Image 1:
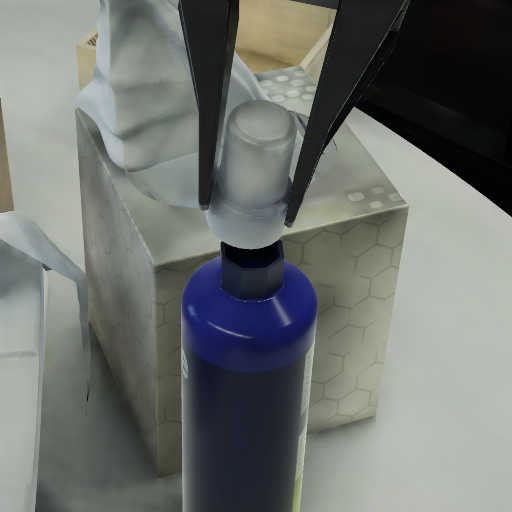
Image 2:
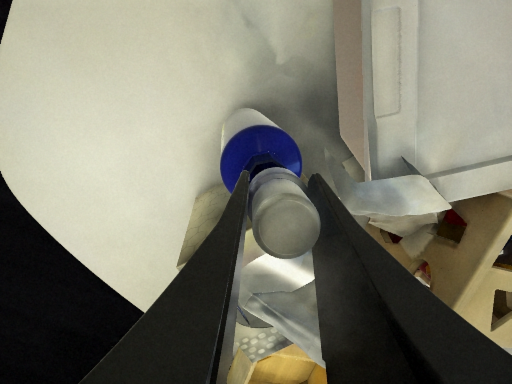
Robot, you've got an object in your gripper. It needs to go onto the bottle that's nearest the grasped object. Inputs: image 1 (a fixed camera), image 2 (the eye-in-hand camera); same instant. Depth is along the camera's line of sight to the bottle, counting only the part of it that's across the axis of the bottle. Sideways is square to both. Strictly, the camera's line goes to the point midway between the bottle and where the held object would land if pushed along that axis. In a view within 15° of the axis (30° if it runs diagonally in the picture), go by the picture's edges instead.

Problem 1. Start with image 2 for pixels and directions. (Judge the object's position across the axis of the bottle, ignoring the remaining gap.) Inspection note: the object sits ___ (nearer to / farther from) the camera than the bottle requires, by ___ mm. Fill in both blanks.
Farther from, 5.3 mm

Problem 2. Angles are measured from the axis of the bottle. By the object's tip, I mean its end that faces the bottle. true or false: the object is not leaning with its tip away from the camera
false

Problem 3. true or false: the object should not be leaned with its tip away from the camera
true
